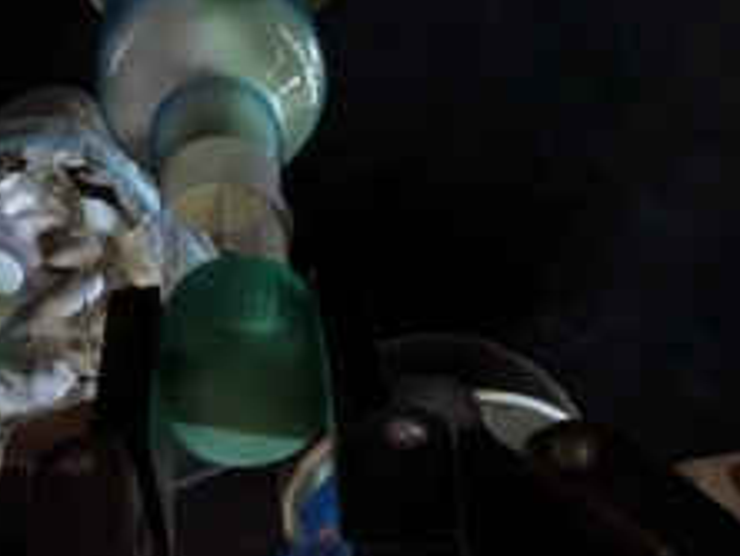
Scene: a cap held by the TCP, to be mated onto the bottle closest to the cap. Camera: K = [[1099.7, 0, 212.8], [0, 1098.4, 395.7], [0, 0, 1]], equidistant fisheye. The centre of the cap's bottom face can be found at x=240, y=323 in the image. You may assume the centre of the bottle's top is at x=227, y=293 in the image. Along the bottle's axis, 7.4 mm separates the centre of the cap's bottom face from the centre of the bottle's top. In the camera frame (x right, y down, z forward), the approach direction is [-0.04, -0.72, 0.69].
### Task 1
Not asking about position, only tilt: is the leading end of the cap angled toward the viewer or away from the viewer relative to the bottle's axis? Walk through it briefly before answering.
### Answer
Leading end at x=240, y=323
20 mm back along its center line: x=243, y=397
If it were straight, that would be at x=247, y=416
The difference has a component of 17.7 px toward the viewer
At about 4.77 px/mm, that's 17.7 / 4.77 = 3.7 mm
Its rear end leans asin(3.7 / 20) = 11° that way, so its leading end points away from the viewer
Answer: Away

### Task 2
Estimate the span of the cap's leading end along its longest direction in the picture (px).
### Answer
159

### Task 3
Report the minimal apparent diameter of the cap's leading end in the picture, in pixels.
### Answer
134

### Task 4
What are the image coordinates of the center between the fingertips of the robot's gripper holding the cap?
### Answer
x=239, y=330

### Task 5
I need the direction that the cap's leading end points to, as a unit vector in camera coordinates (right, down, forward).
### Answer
[0.00, -0.58, 0.81]

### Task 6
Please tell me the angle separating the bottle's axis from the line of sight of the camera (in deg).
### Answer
41

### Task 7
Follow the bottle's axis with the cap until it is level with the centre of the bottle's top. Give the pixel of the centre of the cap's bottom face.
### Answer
x=237, y=293
